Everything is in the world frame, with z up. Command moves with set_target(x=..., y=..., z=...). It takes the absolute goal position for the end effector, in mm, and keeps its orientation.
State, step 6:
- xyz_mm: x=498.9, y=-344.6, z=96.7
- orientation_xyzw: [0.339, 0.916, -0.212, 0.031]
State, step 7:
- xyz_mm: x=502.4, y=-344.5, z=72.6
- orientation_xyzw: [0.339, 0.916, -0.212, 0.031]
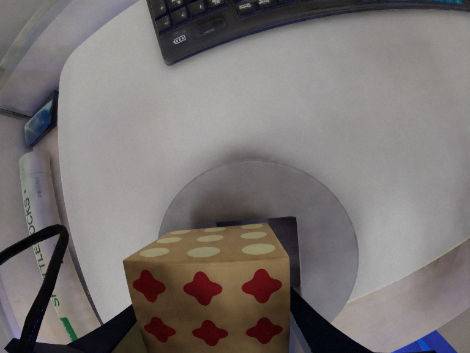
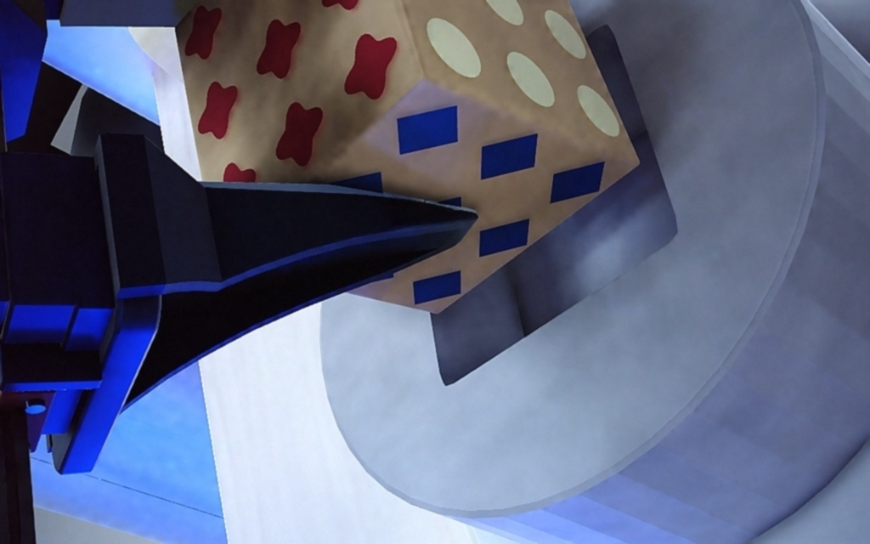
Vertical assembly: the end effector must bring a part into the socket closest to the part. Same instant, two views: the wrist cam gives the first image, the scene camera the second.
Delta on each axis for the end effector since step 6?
x=3.5, y=0.1, z=-24.1
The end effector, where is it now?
x=502.4, y=-344.5, z=72.6
